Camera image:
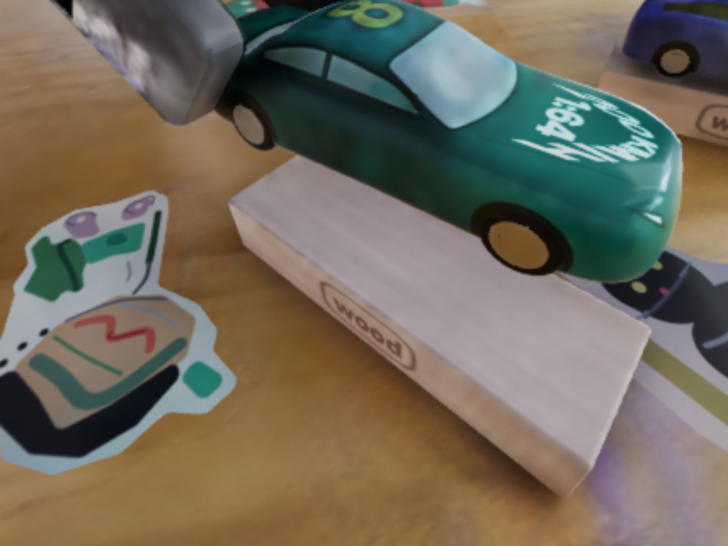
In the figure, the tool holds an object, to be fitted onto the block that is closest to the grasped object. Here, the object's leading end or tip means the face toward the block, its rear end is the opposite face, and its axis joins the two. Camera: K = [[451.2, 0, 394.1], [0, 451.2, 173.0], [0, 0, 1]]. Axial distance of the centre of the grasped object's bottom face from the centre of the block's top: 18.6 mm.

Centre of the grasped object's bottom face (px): x=407, y=152
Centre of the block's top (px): x=409, y=254
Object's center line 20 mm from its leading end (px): x=411, y=31
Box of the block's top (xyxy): [223, 140, 655, 473]
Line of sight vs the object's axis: 53 degrees
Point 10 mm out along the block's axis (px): x=409, y=215
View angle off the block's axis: 38 degrees
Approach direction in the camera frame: [0.02, 0.75, 0.66]
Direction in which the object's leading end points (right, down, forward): [0.00, 0.77, 0.64]
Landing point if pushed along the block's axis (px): x=407, y=230
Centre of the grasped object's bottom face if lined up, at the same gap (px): x=409, y=176
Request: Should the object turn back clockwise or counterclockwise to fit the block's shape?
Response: clockwise
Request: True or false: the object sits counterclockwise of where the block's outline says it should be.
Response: True.
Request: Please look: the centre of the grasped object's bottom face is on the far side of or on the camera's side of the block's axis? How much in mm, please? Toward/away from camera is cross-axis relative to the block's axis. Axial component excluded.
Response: Far side, 5.5 mm
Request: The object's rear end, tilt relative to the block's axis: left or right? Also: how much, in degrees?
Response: Right, 1 degree
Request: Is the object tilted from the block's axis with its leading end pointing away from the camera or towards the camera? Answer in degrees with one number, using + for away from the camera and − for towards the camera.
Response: -2
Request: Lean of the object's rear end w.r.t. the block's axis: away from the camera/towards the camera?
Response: Away
